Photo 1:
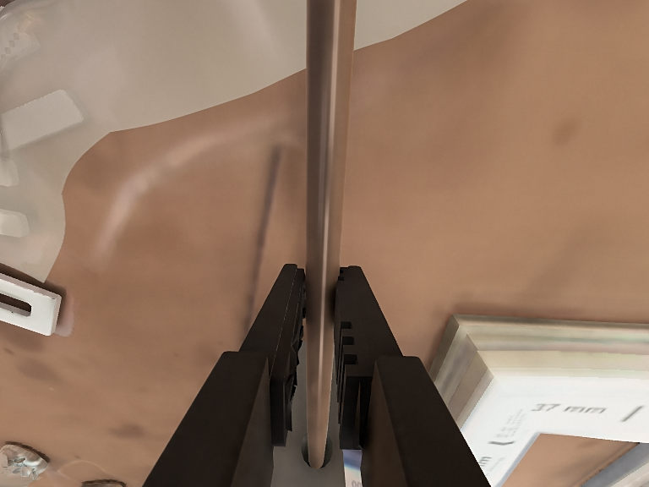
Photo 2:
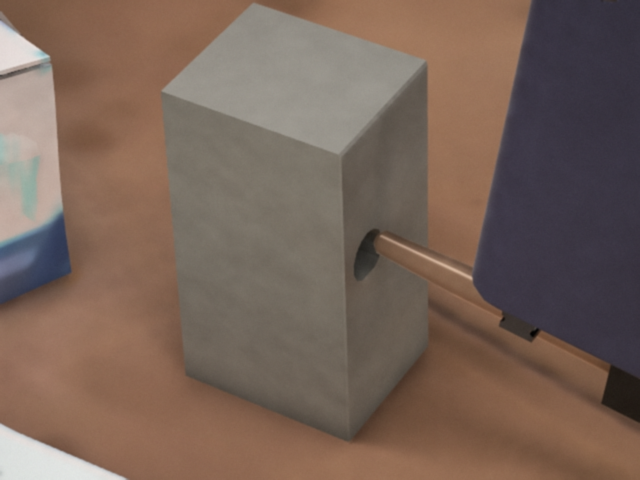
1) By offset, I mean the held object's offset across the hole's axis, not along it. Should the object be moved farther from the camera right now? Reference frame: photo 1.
Yes
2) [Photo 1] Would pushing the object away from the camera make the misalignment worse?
No
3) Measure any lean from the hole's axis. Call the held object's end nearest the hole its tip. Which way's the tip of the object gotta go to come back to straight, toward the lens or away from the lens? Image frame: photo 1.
Away
